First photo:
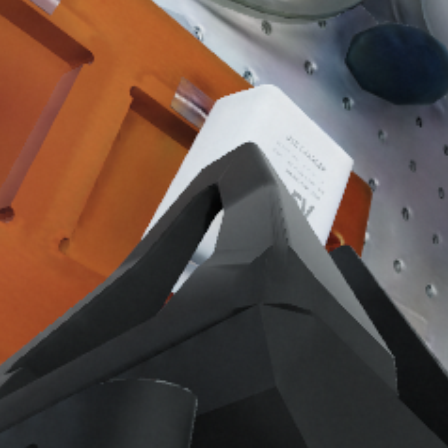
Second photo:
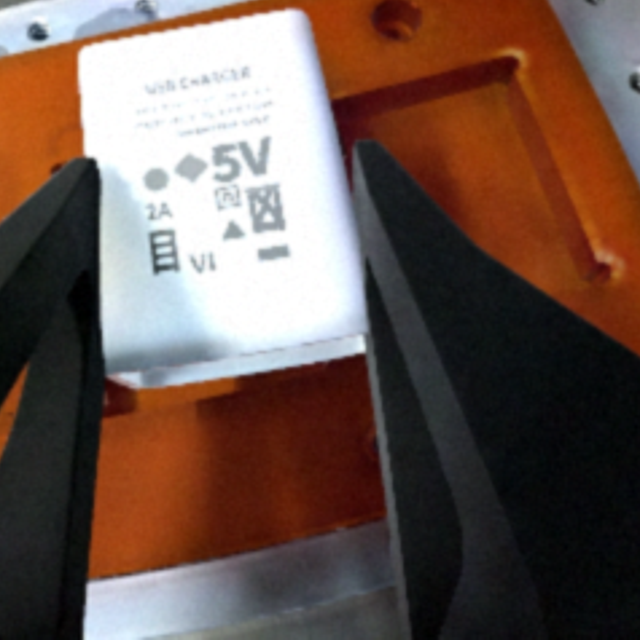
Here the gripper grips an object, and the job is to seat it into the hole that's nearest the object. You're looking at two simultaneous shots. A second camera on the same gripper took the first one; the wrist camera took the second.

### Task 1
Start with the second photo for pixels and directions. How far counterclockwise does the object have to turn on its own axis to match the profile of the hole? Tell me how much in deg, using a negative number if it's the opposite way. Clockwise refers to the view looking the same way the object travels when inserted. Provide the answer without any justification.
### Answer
4

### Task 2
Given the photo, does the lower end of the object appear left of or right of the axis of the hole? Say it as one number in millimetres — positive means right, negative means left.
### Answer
9.2

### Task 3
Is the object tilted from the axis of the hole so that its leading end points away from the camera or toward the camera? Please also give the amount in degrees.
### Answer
6° away

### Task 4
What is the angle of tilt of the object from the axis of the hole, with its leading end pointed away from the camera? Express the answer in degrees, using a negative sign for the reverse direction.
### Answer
6

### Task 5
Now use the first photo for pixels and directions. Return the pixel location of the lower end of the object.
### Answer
(222, 211)

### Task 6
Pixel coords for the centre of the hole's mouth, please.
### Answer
(158, 199)

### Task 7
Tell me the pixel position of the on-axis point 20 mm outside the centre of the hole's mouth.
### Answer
(211, 185)

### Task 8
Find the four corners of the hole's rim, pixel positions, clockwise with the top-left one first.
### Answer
(133, 82), (236, 160), (184, 319), (55, 251)

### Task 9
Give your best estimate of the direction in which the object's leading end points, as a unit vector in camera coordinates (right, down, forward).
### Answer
[-0.69, 0.16, 0.70]

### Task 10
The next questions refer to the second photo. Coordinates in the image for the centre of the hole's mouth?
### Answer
(178, 262)

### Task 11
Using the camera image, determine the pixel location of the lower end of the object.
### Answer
(228, 224)

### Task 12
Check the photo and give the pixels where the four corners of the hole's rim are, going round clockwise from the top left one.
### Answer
(48, 163), (258, 116), (329, 369), (89, 422)

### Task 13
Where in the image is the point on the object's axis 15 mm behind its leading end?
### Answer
(219, 196)

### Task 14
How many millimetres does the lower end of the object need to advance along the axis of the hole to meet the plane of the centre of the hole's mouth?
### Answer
14.5 mm

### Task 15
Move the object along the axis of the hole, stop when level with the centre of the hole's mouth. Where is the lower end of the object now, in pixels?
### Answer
(234, 255)

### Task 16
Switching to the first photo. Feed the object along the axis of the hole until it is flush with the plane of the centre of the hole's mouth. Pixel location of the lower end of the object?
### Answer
(184, 219)

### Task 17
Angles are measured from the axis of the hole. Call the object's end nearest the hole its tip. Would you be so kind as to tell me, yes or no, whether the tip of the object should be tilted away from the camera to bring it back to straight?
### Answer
No

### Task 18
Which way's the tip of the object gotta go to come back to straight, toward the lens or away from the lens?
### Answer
Toward
